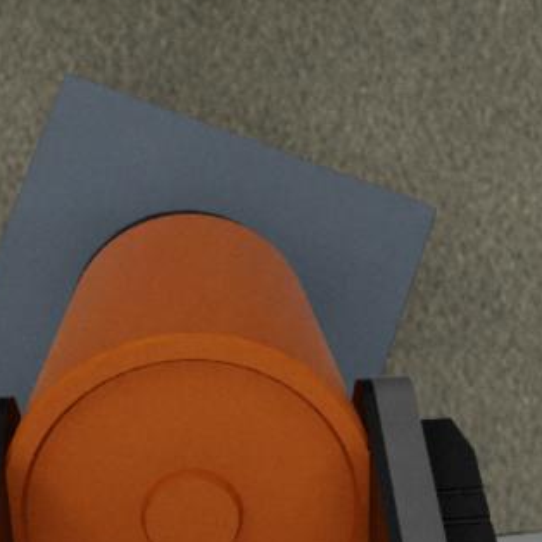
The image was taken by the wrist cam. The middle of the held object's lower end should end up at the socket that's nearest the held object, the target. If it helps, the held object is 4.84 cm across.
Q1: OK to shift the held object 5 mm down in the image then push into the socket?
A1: No. That move goes the wrong way. Swing the held object's top 23° up in the image, pivoting on its bottom. Move the held object 5 mm up in the image. Then slide it straight in.
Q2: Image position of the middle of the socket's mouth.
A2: (186,324)
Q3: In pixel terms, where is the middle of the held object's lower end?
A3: (190,333)
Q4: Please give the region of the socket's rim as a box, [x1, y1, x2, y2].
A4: [68, 210, 301, 441]
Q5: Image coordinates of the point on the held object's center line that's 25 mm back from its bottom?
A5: (190,373)
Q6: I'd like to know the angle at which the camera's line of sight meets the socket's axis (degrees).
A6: 7
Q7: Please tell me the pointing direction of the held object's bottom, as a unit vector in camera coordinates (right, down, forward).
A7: [-0.07, -0.31, 0.95]
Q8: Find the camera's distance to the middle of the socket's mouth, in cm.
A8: 22.9 cm
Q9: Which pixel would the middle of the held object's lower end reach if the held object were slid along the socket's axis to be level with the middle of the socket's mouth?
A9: (189,345)
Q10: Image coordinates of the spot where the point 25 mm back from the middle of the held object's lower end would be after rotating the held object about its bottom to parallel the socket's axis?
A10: (191,317)
